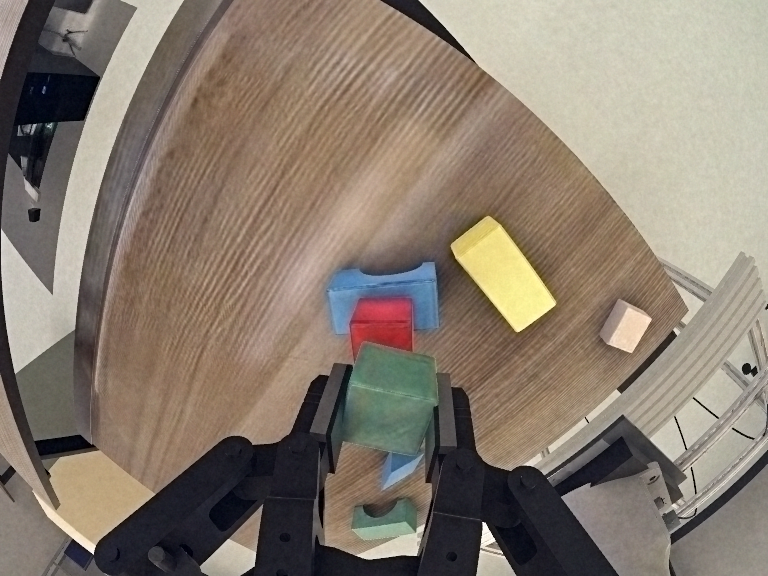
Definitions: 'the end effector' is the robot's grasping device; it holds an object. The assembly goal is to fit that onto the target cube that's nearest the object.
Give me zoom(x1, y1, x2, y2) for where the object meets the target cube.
zoom(280, 240, 470, 430)
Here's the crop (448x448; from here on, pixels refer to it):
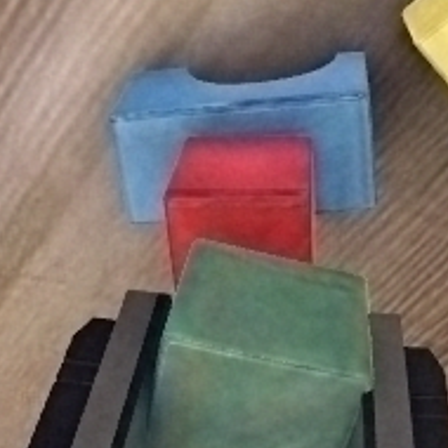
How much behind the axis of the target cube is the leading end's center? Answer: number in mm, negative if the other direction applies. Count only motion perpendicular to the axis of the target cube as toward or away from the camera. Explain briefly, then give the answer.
Leading end at (263, 323), target cube at (240, 259)
Gap along the axis ≈ 23.2 mm
Pushed straight on, it lands at (270, 253)
Its miss has a component of 9.2 px toward the viewer
Scale that way ≈ 4.17 px/mm
Offset = 9.2 / 4.17 = 2.2 mm
Final answer: -2.2
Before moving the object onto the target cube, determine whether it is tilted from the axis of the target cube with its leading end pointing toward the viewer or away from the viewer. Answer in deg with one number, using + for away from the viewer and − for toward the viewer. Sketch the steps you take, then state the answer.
If it were straight, the object would be seen about 37° from end-on
It's seen about 36° from end-on
Its rear end leans 37 - 36 = 1° toward the viewer, so its leading end points away from the viewer
Final answer: 1
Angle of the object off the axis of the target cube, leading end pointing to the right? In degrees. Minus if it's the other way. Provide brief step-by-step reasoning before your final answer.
Leading end at (263, 323)
20 mm back along its center line: (254, 397)
If it were straight, that would be at (255, 399)
The difference has a component of 1.7 px to the left
At about 6.45 px/mm, that's 1.7 / 6.45 = 0.3 mm
Its rear end leans asin(0.3 / 20) = 1° that way, so its leading end points to the right
Final answer: 1
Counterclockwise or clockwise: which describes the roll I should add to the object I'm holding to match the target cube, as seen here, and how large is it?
Counterclockwise, 15°.
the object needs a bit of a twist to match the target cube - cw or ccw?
ccw
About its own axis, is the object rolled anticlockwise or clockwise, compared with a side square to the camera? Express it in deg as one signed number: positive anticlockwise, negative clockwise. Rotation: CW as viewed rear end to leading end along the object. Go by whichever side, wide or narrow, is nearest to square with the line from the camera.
-7
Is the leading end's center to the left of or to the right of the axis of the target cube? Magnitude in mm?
Right, 5.9 mm
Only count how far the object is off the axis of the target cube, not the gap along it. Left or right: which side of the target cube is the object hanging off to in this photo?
right
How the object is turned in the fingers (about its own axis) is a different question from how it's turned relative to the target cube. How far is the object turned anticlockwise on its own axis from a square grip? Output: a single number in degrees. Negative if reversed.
-9
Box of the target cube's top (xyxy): [161, 197, 313, 315]
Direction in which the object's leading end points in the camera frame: [0.09, -0.35, 0.93]
